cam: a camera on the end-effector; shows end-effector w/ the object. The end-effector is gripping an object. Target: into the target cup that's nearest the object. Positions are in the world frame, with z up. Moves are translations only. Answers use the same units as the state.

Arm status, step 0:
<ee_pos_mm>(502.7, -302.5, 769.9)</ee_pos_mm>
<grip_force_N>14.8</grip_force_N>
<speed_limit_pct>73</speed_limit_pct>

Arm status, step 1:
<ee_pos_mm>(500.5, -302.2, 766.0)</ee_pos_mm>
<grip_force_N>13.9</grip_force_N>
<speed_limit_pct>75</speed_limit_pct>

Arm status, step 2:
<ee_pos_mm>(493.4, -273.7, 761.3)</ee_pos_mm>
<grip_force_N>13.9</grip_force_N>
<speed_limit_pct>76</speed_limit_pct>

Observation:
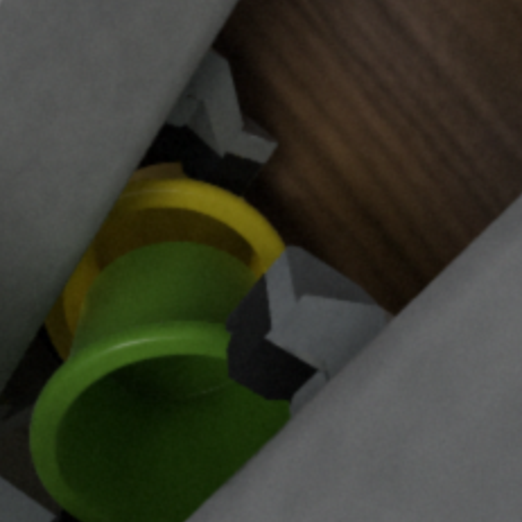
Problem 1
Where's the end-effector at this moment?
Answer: (493.4, -273.7, 761.3)

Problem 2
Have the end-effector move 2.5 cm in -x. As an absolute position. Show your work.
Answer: Now at (493.4, -273.7, 761.3)
Move by (-25.0, 0.0, 0.0)
x: 493.4 - 25.0 = 468.4
y: -273.7 + 0.0 = -273.7
z: 761.3 + 0.0 = 761.3
=> (468.4, -273.7, 761.3)

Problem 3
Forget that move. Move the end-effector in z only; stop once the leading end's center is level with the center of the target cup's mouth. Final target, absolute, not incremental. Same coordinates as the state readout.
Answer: (493.4, -273.7, 756.2)

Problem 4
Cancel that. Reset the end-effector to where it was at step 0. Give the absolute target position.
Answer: (502.7, -302.5, 769.9)
